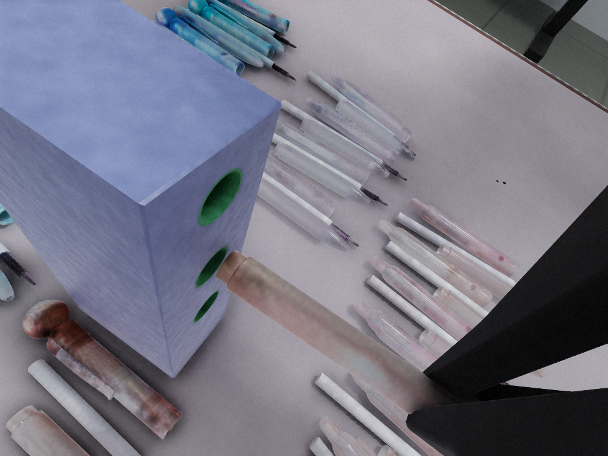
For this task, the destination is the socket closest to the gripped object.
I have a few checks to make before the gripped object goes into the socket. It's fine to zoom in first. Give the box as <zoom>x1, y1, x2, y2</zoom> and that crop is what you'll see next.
<zoom>190, 180, 370, 360</zoom>
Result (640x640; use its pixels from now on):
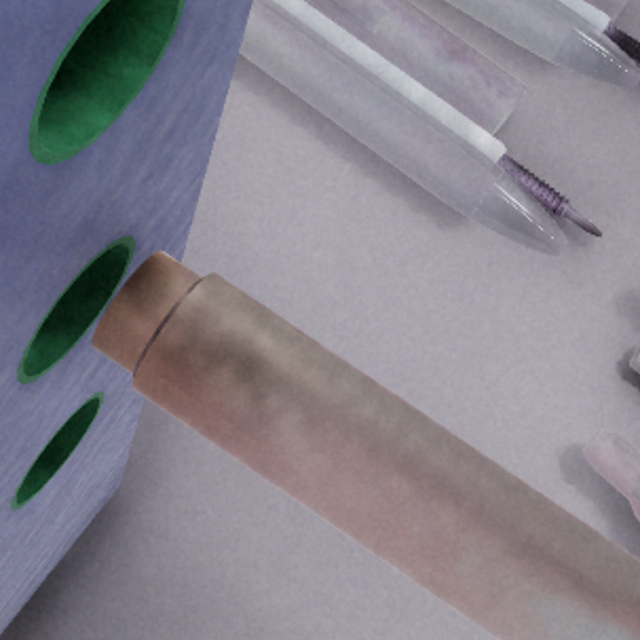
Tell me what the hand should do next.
Shift the gripped object 2.9 mm down in the image. Then slide it straight in.
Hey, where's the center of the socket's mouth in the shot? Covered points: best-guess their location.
(78, 309)
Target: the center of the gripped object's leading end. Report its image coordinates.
(128, 298)
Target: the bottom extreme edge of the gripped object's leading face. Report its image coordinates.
(92, 347)
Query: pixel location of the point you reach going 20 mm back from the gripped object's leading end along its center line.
(337, 440)
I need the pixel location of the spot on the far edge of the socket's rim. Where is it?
(94, 319)
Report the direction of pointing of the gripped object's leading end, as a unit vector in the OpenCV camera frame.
[-0.83, -0.55, 0.06]
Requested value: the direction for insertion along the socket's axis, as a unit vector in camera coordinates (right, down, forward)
[-0.83, -0.55, 0.08]
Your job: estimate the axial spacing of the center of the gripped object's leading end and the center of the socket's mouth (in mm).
2.7
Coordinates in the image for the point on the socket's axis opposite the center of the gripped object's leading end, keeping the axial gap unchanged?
(106, 328)
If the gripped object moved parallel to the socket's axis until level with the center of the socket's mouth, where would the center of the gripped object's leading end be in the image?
(100, 279)
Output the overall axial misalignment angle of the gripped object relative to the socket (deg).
1
